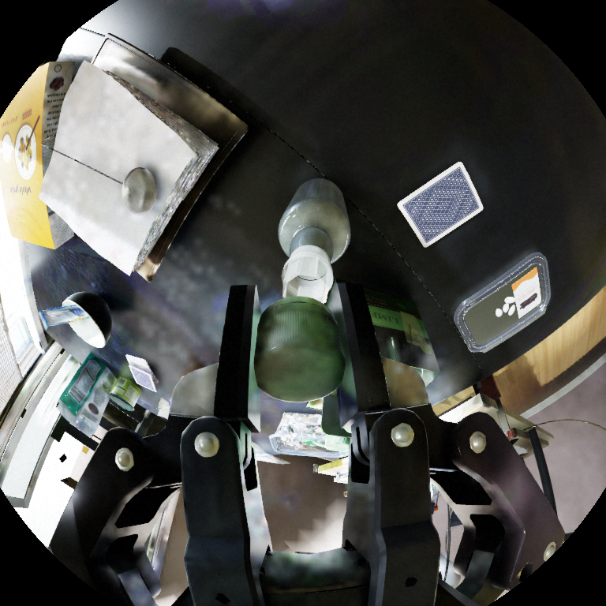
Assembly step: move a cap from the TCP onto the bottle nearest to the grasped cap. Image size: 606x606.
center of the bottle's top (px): (305, 292)
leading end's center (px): (297, 329)
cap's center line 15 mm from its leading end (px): (299, 363)
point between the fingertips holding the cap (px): (296, 303)
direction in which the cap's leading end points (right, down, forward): [-0.05, -0.55, 0.84]
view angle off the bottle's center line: 36°
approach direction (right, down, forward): [0.10, -0.61, 0.78]
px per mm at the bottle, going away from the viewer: 1.9
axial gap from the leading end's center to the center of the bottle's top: 29.4 mm
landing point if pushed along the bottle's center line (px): (305, 279)
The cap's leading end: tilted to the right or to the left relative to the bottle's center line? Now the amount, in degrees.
8° left
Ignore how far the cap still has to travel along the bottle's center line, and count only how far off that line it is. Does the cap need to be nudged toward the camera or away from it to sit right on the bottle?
Away from it
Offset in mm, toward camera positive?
6.4 mm
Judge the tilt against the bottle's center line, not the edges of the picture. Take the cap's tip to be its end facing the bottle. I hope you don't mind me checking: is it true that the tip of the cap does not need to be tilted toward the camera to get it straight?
No
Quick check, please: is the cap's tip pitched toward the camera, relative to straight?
No
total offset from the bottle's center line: 6.5 mm
